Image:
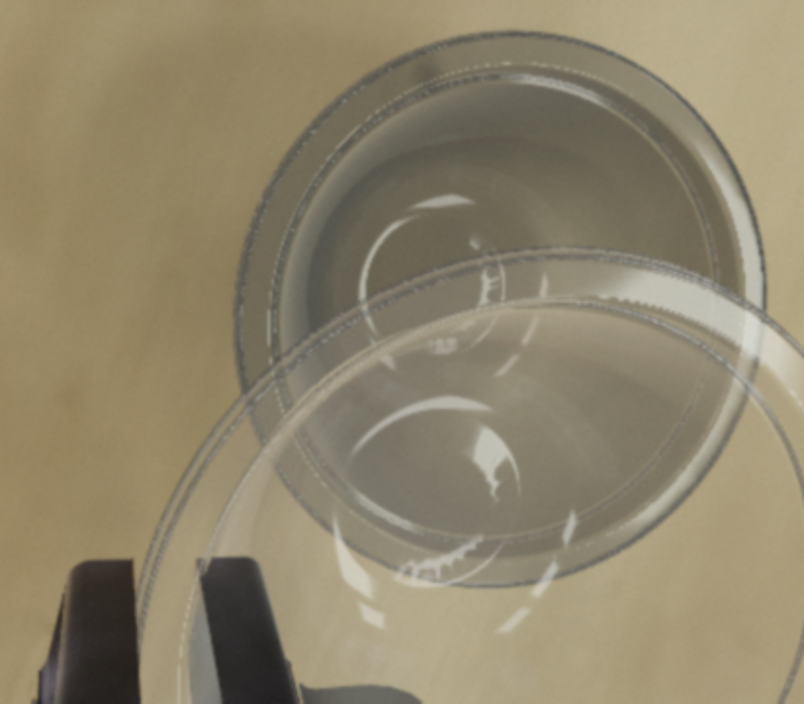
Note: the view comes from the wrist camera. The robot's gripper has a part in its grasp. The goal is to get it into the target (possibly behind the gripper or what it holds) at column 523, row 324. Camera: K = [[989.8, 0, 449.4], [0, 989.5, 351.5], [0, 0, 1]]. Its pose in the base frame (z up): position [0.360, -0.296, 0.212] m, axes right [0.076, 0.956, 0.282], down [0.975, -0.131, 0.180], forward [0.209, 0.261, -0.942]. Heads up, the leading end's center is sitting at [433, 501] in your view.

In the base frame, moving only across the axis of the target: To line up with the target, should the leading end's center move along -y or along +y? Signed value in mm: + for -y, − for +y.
-18.8
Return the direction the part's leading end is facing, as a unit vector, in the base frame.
[-0.02, 0.00, -1.00]
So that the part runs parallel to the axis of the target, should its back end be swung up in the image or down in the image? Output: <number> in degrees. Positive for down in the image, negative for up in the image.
-1
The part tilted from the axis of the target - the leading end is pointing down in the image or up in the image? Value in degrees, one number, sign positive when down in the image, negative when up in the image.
-1
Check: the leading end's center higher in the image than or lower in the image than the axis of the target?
Lower
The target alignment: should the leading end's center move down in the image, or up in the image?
Up
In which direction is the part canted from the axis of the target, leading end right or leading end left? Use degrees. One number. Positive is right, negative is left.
0
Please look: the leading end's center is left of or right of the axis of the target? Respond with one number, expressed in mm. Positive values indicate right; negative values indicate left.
-16.5
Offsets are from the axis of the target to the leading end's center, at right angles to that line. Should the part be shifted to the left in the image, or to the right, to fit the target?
It should be shifted to the right.
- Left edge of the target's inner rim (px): [272, 336]
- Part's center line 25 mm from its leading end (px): [478, 558]
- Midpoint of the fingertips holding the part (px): [176, 642]
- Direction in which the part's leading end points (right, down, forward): [-0.28, -0.20, 0.94]
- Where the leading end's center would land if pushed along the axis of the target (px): [431, 499]
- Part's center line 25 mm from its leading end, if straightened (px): [478, 556]
